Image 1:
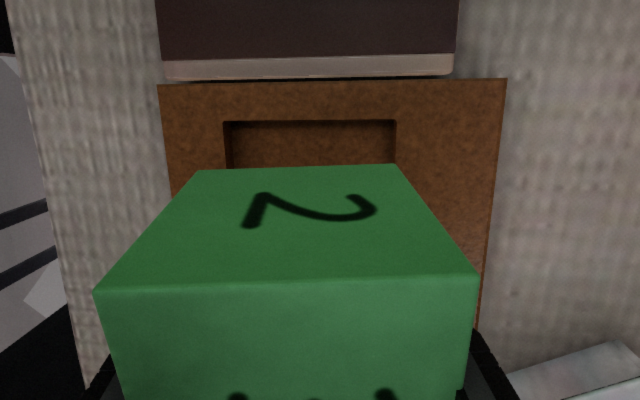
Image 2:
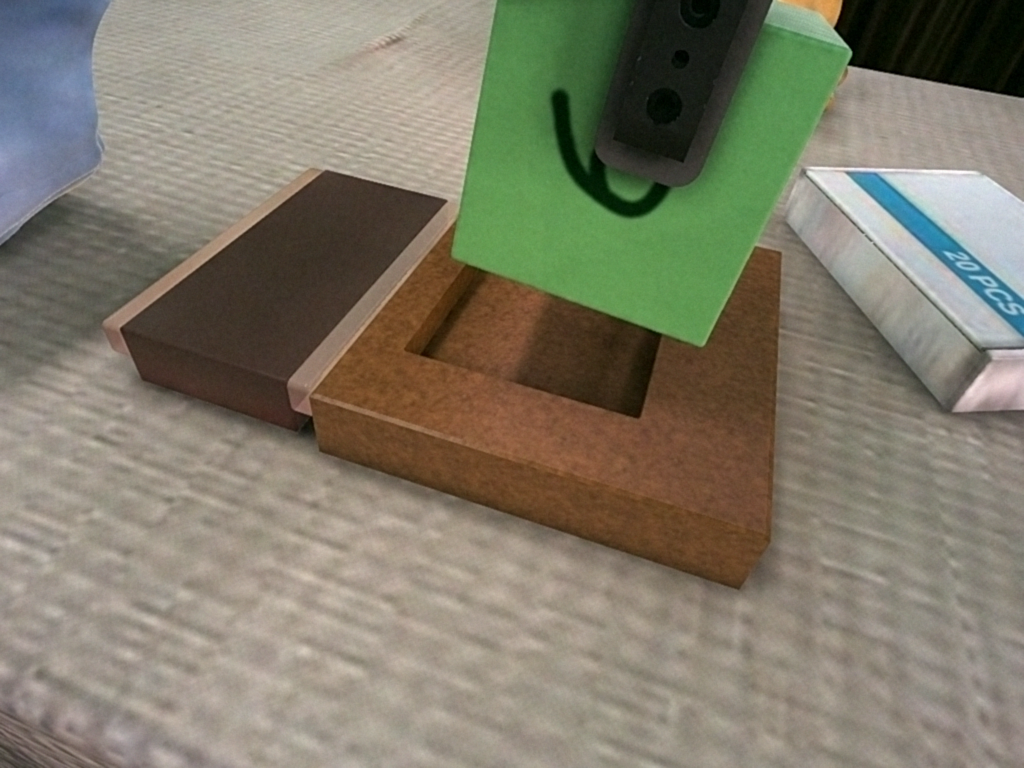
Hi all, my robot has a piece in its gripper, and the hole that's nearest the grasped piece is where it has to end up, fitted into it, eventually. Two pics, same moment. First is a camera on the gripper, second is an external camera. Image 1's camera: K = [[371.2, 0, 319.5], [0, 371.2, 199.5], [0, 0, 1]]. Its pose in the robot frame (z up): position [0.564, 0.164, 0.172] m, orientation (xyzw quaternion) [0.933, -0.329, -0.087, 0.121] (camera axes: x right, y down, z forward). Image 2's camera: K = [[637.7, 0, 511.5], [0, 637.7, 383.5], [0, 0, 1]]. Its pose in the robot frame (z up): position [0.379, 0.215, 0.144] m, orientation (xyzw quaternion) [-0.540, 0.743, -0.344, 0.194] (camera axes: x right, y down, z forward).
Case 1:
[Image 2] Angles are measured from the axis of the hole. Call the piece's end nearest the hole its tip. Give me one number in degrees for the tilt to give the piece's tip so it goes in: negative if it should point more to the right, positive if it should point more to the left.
-6.9°

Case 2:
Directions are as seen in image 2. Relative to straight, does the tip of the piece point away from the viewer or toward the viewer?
toward

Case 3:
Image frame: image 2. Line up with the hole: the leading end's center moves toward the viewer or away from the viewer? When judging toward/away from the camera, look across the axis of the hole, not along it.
away

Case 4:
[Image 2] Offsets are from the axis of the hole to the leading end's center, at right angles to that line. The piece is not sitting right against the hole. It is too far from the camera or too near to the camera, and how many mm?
Too near to the camera, by 2 mm.

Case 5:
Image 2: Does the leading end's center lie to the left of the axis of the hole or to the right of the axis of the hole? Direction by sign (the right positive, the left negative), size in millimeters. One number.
10

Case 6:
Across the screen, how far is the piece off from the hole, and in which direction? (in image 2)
10 mm to the right
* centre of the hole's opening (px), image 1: (309, 203)
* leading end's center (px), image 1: (301, 251)
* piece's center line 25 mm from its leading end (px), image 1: (300, 294)
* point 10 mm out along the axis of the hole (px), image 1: (307, 210)
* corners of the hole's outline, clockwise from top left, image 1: (222, 120), (397, 119), (390, 279), (235, 275)
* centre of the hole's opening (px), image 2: (551, 313)
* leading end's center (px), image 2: (598, 250)
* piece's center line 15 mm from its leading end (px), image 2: (615, 201)
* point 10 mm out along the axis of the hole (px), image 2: (555, 287)
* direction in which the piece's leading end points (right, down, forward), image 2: [-0.22, 0.76, 0.62]
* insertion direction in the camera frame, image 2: [-0.08, 0.72, 0.69]
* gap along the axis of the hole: 26 mm
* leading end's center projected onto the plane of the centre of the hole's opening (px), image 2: (583, 323)
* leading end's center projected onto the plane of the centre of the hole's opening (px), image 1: (309, 226)

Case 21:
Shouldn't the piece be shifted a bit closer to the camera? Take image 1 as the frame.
Yes

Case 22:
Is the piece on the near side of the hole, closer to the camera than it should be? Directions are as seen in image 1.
No
